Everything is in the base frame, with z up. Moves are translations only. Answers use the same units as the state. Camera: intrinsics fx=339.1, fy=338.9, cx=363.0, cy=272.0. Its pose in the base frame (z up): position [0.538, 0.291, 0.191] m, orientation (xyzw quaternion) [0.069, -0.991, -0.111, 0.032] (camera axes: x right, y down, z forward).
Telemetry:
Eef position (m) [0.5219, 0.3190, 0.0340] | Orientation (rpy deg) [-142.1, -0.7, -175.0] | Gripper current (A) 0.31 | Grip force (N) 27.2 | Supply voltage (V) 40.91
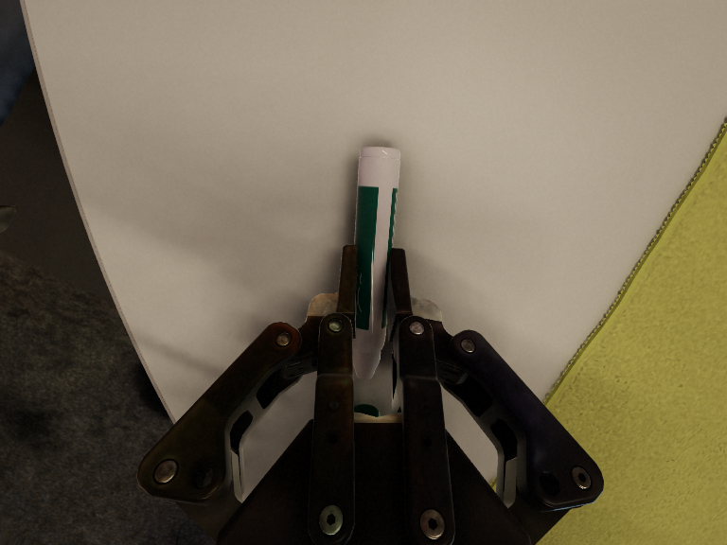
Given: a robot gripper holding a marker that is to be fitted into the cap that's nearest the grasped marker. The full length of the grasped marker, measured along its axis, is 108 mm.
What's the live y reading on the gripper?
0.3190
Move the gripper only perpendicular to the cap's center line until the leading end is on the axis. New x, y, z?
[0.5219, 0.3190, 0.0324]
